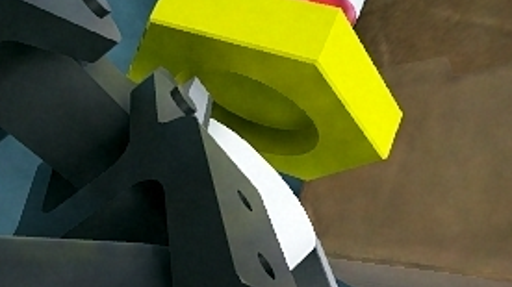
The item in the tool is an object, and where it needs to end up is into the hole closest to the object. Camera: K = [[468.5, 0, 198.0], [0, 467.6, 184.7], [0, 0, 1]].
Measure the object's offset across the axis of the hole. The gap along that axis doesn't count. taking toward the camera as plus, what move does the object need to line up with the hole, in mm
-11.5 mm
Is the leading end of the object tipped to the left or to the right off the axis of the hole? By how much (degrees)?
Right, 23.2°
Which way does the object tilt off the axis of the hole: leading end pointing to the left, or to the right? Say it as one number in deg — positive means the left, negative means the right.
-23.2
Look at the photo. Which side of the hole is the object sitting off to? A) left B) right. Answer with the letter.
B
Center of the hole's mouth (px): (243, 116)
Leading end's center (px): (248, 184)
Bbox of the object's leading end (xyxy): [189, 114, 315, 250]
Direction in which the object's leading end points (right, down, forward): [0.73, -0.65, 0.20]
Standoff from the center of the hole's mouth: 20.6 mm
